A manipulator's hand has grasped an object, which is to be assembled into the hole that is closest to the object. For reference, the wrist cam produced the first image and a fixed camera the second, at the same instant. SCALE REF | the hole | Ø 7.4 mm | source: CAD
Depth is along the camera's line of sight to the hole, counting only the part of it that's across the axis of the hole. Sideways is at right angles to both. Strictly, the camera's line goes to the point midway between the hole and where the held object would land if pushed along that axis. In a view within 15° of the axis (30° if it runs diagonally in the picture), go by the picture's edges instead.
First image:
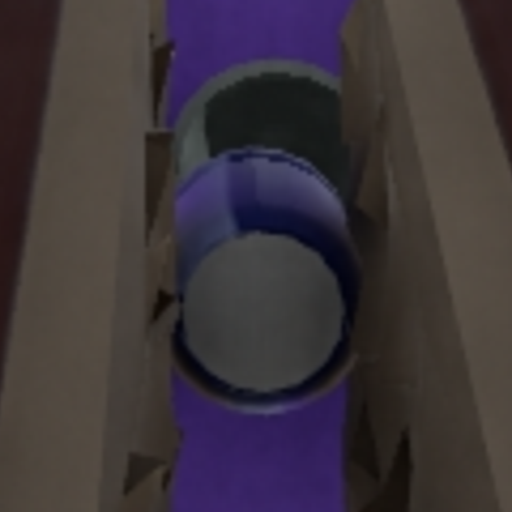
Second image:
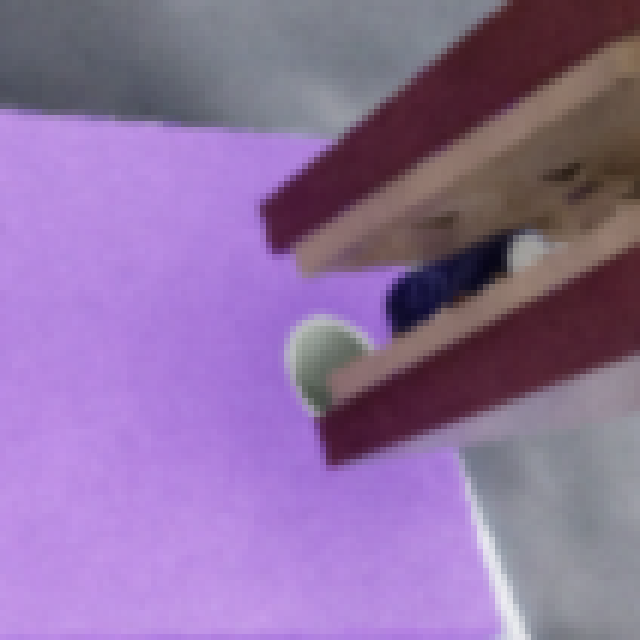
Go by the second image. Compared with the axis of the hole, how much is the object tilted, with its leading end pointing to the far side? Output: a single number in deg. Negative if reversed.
-2.0
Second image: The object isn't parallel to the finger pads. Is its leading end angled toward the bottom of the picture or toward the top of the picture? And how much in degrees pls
Can't tell exactly from this view: somewhere between 17.0° up and 13.0° down. A closer look or another angle would help.
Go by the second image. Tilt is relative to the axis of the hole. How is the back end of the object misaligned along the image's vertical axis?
Tilted down
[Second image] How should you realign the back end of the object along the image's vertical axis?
Tilt it up
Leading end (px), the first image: (255, 237)
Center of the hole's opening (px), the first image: (278, 170)
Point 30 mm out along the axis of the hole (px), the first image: (149, 486)
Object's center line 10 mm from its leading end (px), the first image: (262, 305)
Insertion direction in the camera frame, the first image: [0.15, -0.18, 0.97]
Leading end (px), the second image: (415, 321)
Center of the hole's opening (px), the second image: (339, 374)
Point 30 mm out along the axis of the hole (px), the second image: (620, 171)
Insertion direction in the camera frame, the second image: [-0.54, 0.44, 0.71]
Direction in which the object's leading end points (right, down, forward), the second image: [-0.65, 0.32, 0.69]
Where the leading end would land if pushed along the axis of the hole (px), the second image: (339, 376)
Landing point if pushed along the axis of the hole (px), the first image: (282, 170)
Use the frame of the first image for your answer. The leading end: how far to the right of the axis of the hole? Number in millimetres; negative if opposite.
0
